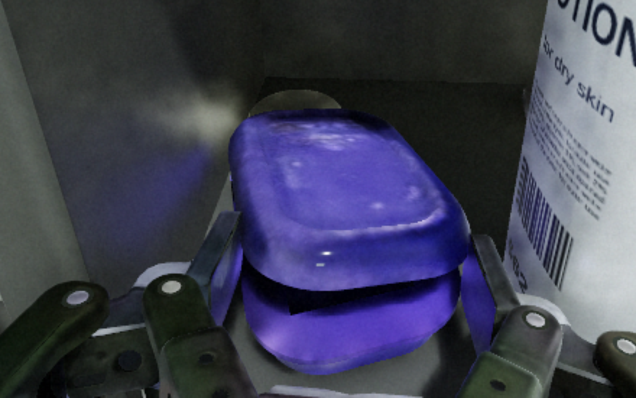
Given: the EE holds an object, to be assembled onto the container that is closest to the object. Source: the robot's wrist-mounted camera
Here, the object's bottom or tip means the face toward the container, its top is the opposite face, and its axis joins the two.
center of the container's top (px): (333, 215)
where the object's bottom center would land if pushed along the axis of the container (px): (335, 216)

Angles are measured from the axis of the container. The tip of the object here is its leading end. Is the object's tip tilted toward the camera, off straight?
Yes.

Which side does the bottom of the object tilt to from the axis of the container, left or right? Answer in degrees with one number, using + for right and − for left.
-5

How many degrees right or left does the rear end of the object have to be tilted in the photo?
5° left.
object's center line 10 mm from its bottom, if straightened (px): (334, 164)
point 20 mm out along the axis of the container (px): (332, 174)
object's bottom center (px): (334, 185)
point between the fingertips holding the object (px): (353, 236)
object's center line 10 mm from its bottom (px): (336, 160)
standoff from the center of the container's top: 15 mm
